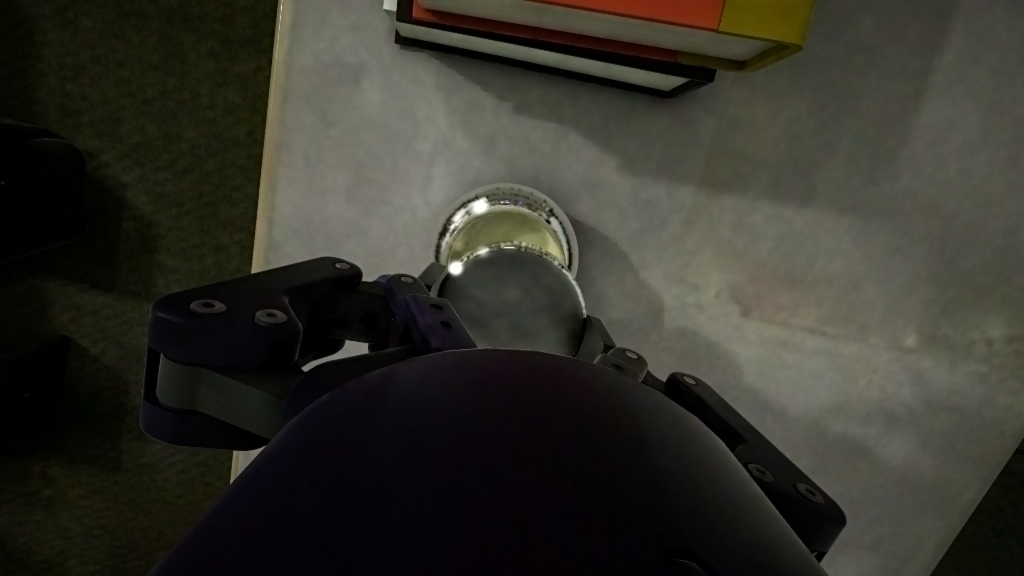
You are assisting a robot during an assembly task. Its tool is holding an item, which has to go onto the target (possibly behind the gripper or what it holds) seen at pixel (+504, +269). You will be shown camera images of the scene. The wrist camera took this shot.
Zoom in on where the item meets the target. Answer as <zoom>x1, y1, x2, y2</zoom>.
<zoom>290, 170, 610, 490</zoom>
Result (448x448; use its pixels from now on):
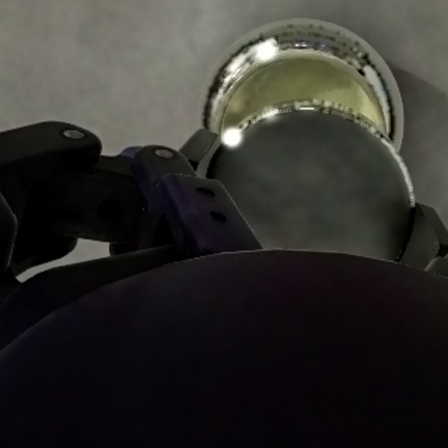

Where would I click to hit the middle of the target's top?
[300, 139]

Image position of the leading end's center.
[307, 199]

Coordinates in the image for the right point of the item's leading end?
[408, 199]

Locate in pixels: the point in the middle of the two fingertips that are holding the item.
[309, 190]

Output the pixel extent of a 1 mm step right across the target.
2.8

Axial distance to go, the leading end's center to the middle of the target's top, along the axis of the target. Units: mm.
Can't tell exactly from nearly end-on: about 14 to 36 mm. A look from the side would settle it.

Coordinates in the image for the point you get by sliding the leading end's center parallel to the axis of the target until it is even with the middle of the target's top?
[307, 174]

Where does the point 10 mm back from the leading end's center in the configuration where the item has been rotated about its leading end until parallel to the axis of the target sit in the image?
[307, 210]

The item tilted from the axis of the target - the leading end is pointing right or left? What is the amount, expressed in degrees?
0°

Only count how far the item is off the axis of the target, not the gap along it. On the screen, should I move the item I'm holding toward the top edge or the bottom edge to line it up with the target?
top

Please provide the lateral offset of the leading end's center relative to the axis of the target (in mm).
12.9
